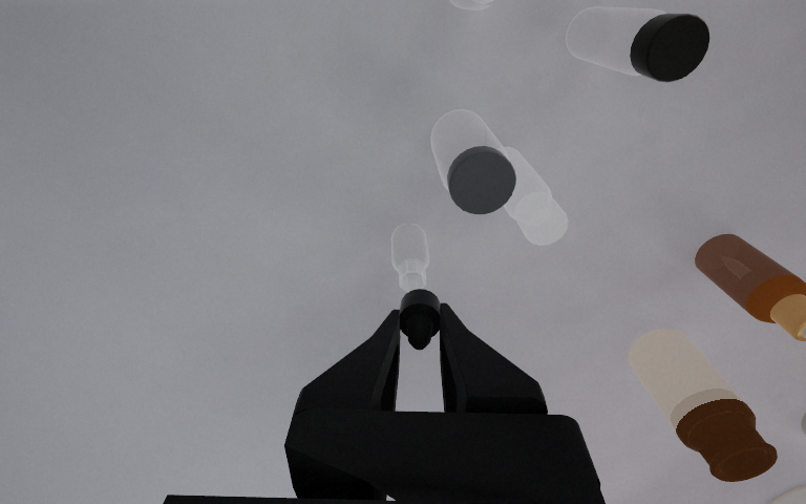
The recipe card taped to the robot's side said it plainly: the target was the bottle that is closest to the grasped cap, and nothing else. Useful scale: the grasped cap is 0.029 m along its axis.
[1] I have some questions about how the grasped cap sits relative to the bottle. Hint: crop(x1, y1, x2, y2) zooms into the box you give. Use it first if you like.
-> crop(370, 230, 510, 370)
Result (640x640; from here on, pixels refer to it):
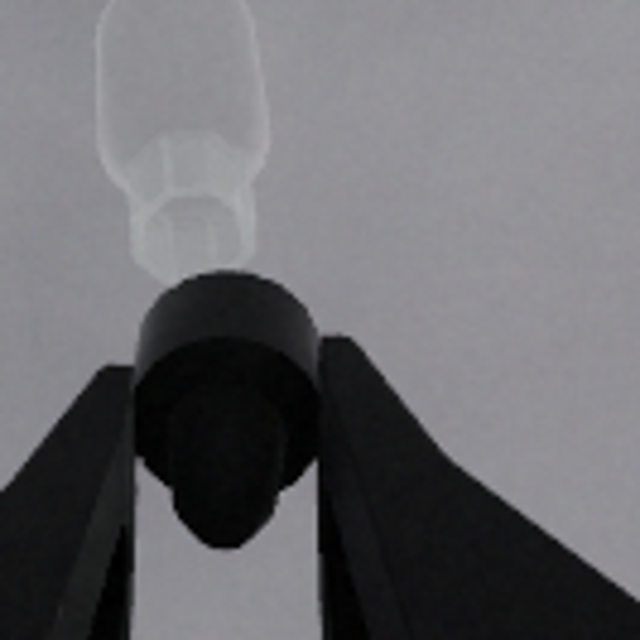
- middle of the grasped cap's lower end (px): (228, 351)
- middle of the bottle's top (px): (194, 236)
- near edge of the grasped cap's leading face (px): (221, 269)
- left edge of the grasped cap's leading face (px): (135, 357)
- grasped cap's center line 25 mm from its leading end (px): (227, 496)
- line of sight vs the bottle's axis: 36°
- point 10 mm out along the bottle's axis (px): (199, 294)
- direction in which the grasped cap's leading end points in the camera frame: [0.04, -0.39, 0.92]
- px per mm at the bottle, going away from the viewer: 7.7
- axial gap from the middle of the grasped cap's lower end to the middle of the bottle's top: 0.016 m
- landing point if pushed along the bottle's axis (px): (217, 255)
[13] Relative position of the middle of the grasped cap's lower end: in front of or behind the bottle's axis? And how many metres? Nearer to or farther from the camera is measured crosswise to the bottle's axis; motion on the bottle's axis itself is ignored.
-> behind, 0.003 m
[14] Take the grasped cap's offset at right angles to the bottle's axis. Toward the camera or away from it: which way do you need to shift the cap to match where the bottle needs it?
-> Toward
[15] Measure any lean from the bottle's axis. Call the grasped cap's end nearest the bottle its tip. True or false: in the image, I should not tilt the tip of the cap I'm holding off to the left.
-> False
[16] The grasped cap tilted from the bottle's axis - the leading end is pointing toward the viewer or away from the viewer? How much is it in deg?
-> away, 9°
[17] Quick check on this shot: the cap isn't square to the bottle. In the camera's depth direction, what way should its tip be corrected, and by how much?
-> Toward the camera, 9°
